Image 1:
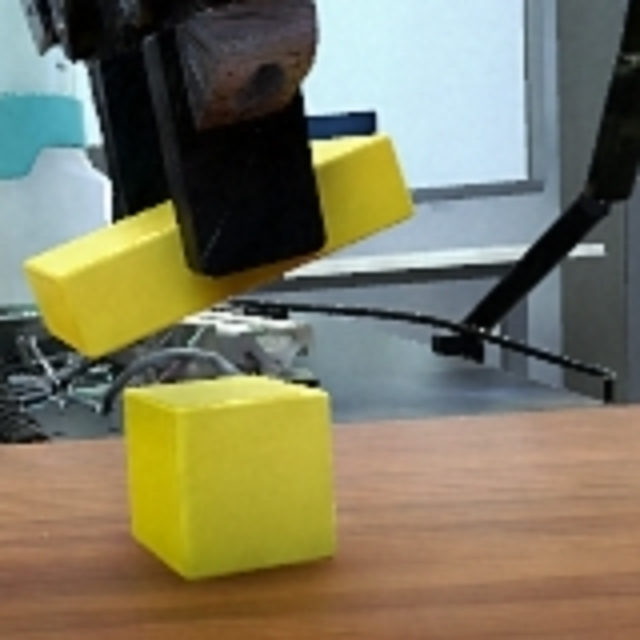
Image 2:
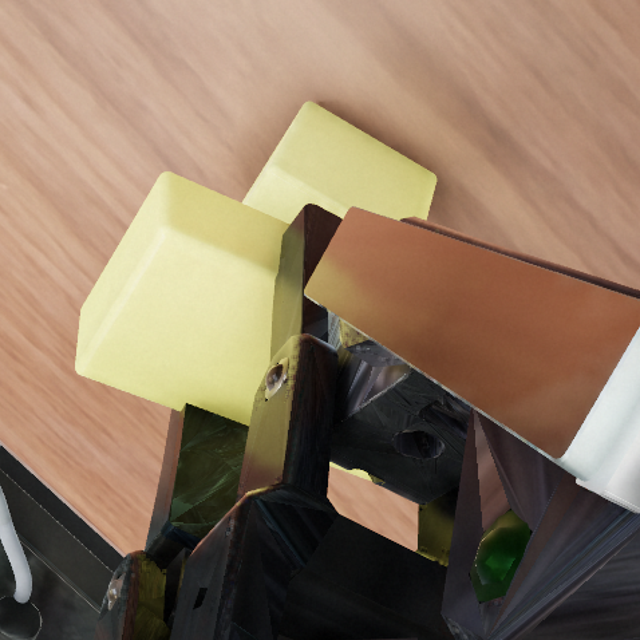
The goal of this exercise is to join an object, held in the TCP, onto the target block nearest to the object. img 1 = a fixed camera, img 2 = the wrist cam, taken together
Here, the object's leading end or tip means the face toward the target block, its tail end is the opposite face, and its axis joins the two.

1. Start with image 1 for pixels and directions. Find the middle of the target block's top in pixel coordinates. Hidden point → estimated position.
[220, 389]

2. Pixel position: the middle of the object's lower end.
[223, 279]

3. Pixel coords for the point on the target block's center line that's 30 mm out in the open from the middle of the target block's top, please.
[210, 224]

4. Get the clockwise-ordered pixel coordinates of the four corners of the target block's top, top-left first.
[119, 388], [258, 373], [334, 389], [173, 408]

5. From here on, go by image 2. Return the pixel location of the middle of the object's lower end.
[293, 312]

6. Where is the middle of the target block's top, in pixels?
[303, 268]

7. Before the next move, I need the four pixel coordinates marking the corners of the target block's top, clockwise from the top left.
[269, 162], [421, 254], [334, 366], [195, 281]

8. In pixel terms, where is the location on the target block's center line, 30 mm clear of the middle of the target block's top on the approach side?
[261, 368]

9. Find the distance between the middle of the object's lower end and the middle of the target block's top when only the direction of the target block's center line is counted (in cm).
2.0 cm

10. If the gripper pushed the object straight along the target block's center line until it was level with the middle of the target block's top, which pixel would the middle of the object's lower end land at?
[319, 249]

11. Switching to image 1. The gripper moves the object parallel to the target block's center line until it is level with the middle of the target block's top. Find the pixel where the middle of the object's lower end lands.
[230, 392]

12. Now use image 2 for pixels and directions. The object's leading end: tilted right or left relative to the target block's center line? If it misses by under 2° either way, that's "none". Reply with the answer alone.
left

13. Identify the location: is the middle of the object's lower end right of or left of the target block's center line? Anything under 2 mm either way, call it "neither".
neither

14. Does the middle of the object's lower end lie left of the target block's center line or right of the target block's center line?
right

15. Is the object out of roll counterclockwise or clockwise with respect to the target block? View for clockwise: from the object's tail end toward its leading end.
clockwise

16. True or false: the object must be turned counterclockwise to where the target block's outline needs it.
True

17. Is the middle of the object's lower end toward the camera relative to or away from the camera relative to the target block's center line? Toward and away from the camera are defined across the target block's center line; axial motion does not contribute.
toward

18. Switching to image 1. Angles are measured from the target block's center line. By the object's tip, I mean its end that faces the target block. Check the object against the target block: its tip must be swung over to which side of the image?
Left

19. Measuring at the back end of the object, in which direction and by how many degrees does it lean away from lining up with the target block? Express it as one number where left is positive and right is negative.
+15°

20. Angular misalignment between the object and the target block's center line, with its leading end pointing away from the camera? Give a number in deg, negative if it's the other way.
12

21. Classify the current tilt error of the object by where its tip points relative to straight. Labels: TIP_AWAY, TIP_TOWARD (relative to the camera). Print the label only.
TIP_AWAY
